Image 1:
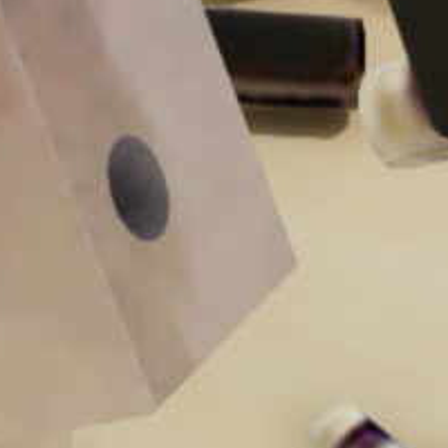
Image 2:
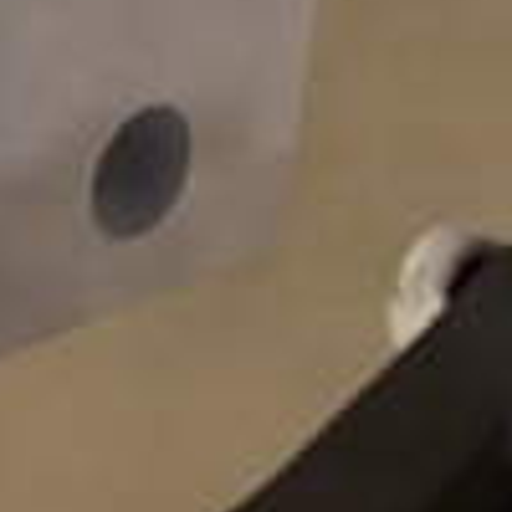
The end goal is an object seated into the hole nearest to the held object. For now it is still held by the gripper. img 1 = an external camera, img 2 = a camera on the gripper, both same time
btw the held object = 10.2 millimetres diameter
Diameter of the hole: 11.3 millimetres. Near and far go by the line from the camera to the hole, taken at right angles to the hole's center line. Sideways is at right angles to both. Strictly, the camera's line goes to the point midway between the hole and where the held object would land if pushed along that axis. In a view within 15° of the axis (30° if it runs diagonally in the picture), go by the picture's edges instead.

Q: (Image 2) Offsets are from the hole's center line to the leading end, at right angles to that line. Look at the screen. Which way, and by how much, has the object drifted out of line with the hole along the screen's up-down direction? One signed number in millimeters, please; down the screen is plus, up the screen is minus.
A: -0.7 mm
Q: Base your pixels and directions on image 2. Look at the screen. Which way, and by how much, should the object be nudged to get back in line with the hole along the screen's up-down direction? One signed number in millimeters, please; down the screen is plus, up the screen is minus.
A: +0.7 mm
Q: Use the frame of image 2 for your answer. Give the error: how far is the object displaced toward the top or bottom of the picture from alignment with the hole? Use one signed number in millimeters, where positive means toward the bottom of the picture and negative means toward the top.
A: -0.7 mm
